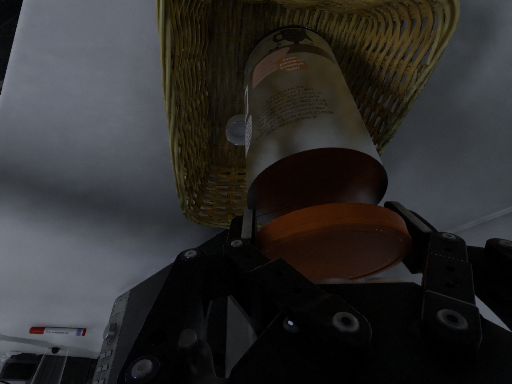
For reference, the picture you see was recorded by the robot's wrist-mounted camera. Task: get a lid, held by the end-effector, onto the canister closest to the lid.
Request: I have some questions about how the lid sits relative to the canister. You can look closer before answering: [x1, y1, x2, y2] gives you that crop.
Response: [190, 80, 430, 320]
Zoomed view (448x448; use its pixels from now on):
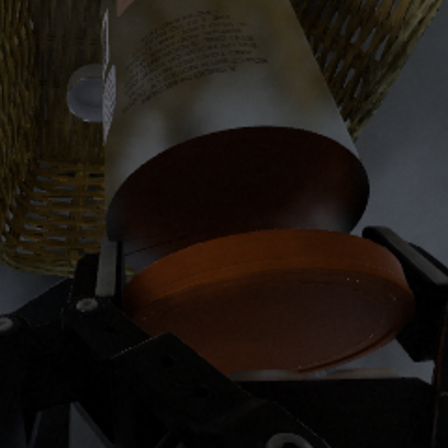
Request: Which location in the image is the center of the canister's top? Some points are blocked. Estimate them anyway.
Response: [234, 222]
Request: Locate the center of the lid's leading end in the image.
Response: [253, 304]
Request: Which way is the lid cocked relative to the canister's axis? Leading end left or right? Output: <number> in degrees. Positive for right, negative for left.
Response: 1.1
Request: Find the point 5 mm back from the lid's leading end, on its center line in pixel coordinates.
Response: [256, 321]
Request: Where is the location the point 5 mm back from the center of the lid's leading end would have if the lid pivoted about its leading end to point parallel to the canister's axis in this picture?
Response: [257, 321]
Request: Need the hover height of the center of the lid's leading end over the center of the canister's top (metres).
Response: 0.020 m
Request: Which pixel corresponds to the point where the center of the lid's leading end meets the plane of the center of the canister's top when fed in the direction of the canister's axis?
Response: [240, 245]
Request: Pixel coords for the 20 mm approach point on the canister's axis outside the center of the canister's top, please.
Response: [247, 284]
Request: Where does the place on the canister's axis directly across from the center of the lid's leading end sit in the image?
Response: [247, 282]
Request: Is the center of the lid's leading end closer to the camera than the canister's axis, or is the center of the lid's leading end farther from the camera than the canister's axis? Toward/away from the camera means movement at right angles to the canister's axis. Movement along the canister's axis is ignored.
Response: Farther
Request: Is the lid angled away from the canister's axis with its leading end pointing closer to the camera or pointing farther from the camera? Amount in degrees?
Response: Closer, 2.6 degrees
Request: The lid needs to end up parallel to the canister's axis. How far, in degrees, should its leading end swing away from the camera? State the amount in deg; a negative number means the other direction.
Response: 2.6
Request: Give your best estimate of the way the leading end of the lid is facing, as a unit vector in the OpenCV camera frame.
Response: [-0.03, -0.81, 0.59]
